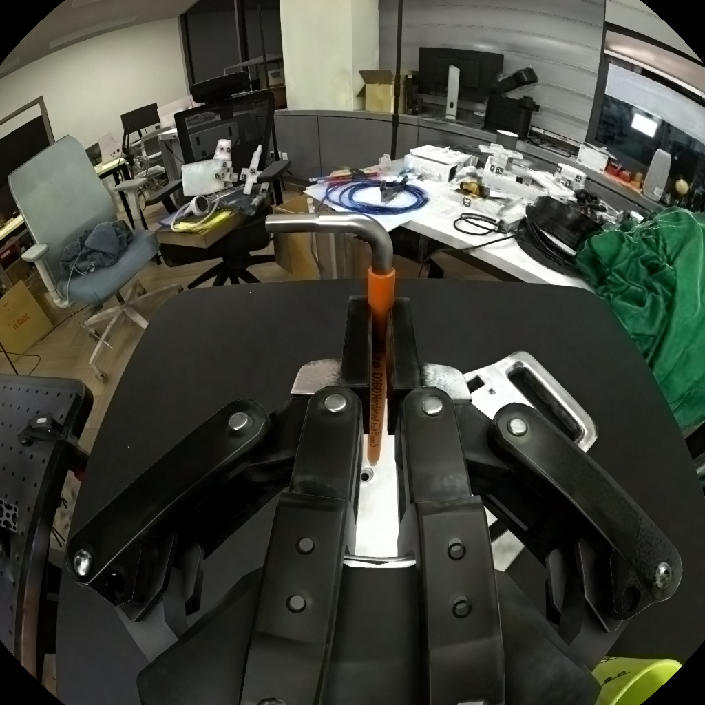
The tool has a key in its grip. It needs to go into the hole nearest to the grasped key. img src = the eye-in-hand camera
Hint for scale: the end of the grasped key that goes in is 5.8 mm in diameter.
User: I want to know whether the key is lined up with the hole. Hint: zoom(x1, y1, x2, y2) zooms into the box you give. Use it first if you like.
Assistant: zoom(340, 430, 440, 530)
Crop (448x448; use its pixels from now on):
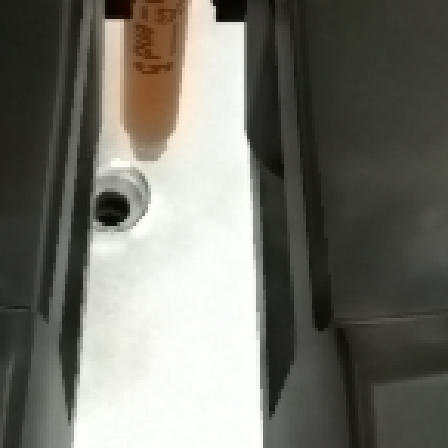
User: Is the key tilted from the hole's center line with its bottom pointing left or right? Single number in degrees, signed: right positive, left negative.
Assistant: 1
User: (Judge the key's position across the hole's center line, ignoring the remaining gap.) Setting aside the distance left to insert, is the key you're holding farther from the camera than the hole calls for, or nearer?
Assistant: Nearer
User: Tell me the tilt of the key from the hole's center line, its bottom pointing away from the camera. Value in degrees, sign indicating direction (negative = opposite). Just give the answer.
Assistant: -1
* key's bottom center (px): (147, 148)
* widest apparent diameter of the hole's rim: 72 px
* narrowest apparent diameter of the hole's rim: 66 px
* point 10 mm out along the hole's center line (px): (112, 176)
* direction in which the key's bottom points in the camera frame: [0.04, 0.66, 0.75]
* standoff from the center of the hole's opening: 3.52 cm
